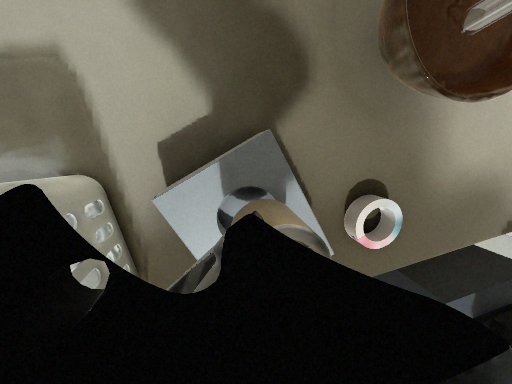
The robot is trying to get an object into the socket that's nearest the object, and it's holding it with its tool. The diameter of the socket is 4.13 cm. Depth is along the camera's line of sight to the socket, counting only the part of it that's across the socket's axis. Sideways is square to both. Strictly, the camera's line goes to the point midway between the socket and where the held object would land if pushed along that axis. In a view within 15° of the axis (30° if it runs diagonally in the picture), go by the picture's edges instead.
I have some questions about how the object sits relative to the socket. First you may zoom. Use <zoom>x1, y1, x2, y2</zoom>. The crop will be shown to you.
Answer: <zoom>210, 150, 340, 280</zoom>
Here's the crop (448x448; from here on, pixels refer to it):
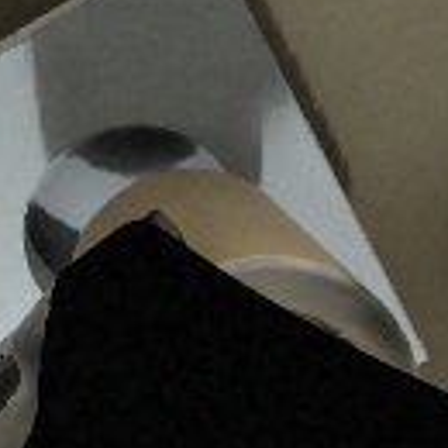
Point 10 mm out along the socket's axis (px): (143, 251)
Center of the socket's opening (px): (134, 232)
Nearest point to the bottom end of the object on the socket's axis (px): (150, 268)
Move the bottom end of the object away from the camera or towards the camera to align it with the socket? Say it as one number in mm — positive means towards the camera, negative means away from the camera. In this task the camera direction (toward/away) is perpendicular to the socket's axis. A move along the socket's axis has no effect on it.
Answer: 5.6
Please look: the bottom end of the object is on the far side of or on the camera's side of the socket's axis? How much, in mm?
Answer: Far side, 5.6 mm
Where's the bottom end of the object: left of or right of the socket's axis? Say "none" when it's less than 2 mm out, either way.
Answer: Right
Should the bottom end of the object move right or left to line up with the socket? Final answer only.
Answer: Left
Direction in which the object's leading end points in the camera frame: [-0.15, -0.21, 0.97]
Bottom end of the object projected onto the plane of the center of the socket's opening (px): (167, 247)
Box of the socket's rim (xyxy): [24, 125, 240, 334]
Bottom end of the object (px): (187, 284)
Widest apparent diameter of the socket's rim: 220 px
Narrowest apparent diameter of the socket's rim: 205 px
